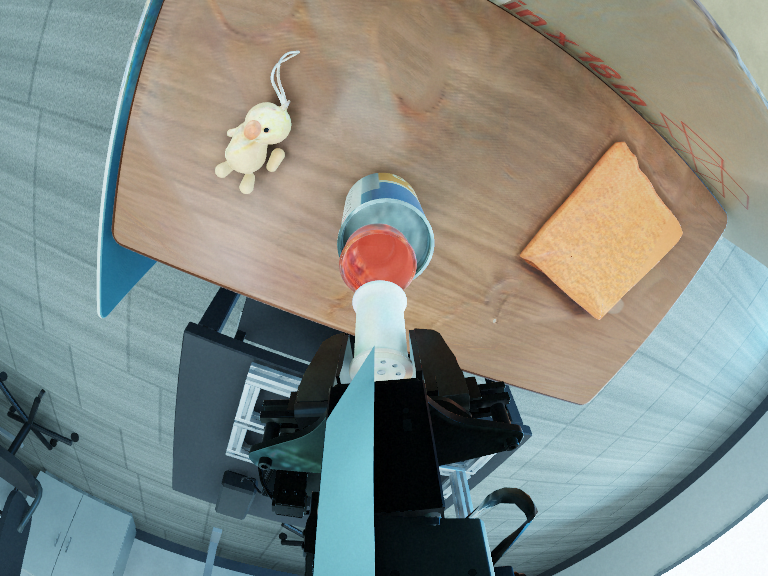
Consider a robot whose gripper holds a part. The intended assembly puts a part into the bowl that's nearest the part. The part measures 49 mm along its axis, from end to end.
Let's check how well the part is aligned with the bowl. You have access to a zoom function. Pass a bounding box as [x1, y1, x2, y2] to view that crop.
[320, 190, 520, 390]
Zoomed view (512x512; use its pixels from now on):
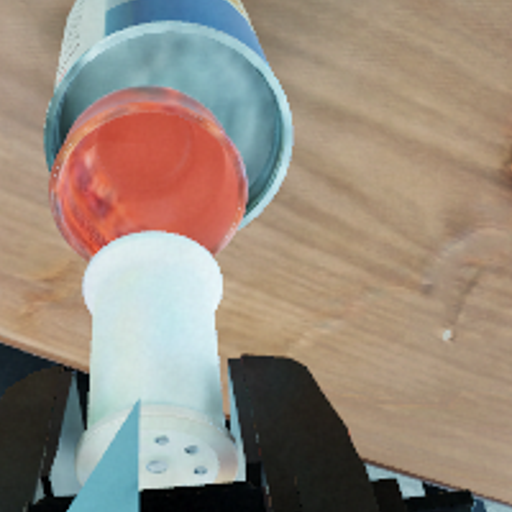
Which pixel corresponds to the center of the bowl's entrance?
(148, 196)
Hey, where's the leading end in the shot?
(152, 285)
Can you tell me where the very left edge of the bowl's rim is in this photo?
(58, 202)
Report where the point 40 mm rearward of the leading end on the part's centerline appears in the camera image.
(156, 430)
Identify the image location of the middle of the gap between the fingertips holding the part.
(154, 404)
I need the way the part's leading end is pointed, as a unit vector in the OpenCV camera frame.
[-0.02, -0.63, 0.78]
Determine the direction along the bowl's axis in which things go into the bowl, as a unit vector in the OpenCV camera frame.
[-0.04, -0.51, 0.86]
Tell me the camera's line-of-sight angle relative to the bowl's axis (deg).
27°
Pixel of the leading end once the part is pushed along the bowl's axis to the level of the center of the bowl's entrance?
(148, 218)
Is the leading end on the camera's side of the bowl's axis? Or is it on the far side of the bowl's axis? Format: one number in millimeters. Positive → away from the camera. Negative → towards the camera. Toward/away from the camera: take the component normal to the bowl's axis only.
5.7
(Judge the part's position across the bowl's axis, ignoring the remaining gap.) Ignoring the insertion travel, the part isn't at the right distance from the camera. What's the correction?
Bring it closer to the camera.
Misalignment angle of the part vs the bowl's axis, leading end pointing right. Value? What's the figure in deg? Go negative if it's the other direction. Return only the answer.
1
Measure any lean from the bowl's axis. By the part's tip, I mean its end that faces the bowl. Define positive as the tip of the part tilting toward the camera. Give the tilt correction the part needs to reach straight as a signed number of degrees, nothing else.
-8
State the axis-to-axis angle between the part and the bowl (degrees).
8°
